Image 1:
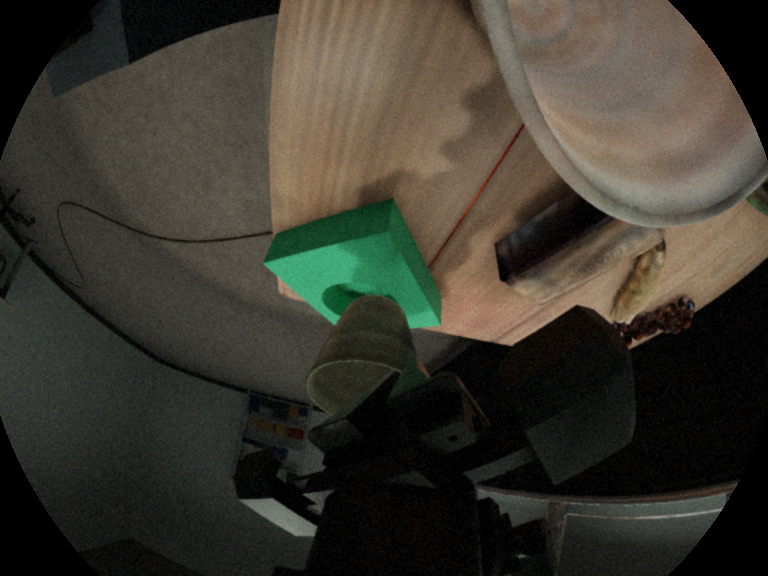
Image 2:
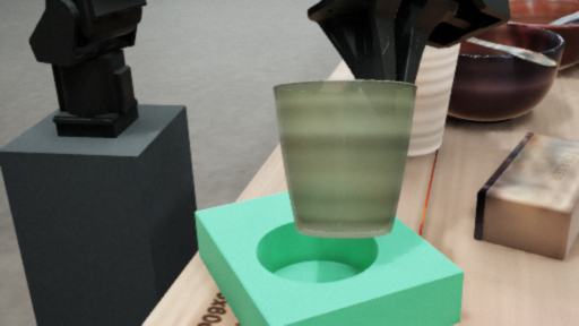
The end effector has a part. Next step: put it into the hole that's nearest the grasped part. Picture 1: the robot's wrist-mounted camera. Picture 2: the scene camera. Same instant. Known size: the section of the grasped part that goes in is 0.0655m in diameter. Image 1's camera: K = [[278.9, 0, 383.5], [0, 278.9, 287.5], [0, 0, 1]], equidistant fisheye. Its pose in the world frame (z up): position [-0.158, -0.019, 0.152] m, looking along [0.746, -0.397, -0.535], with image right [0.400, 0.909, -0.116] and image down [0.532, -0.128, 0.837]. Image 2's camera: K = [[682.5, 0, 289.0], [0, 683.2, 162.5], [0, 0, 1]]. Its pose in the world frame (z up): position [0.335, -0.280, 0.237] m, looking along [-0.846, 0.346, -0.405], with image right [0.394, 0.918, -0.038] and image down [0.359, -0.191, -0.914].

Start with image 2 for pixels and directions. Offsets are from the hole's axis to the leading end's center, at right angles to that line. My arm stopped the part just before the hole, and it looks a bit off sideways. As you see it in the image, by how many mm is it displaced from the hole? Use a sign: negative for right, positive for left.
-15 mm
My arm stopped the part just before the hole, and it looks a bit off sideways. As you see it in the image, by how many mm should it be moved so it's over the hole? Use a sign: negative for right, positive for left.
+15 mm
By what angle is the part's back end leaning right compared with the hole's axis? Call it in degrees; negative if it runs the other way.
+1
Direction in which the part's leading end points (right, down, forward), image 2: [0.00, 1.00, 0.02]
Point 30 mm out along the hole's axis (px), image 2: [315, 201]
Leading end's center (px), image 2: [343, 232]
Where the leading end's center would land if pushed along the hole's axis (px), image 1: [376, 307]
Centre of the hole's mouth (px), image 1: [359, 304]
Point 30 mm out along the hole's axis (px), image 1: [354, 335]
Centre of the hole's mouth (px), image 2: [317, 248]
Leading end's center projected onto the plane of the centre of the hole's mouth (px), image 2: [343, 249]
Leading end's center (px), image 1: [375, 318]
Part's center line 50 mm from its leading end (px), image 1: [368, 362]
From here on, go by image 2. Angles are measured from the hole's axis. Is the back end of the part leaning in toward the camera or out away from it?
away
